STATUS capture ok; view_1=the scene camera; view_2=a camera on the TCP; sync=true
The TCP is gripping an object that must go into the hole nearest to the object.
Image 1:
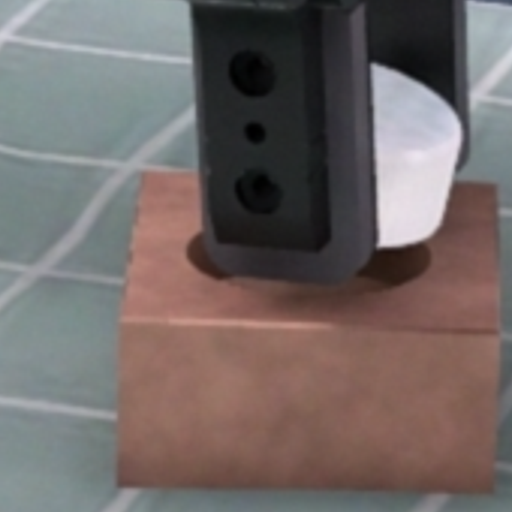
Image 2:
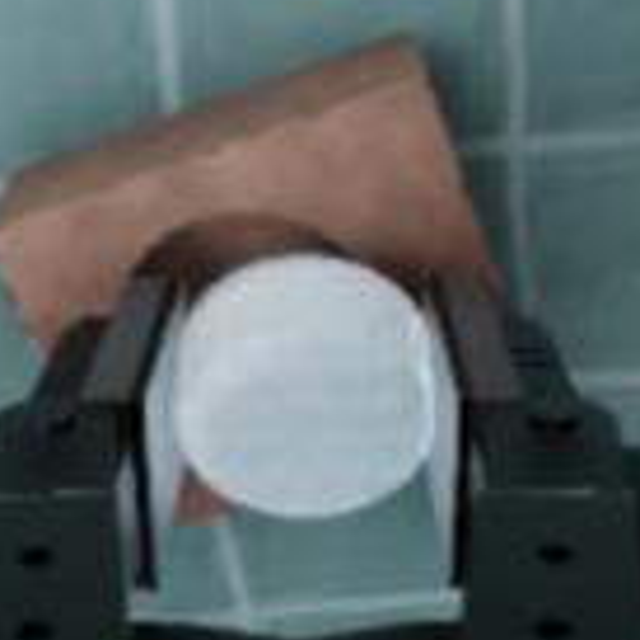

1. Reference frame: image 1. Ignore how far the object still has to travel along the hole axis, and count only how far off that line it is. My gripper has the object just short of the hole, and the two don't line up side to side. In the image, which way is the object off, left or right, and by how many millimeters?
Right, 2.5 mm
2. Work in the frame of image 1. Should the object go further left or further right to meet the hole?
left
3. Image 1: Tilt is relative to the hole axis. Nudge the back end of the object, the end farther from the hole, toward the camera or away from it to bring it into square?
Away from it
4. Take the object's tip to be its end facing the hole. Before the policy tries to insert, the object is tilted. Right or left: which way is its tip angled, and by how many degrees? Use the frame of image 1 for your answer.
Left, 12 degrees
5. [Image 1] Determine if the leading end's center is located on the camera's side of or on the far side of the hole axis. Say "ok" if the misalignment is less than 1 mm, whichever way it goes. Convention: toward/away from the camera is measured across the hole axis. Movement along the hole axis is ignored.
far side
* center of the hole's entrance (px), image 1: [309, 253]
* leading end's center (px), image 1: [330, 193]
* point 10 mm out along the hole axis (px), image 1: [311, 182]
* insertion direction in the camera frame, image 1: [-0.04, 0.93, 0.36]
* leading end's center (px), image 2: [304, 354]
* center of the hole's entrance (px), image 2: [246, 331]
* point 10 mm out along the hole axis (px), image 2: [245, 369]
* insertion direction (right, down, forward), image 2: [-0.04, -0.27, 0.96]
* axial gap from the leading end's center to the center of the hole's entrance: 6.2 mm
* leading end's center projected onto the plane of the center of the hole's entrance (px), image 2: [302, 331]
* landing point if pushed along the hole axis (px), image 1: [328, 237]
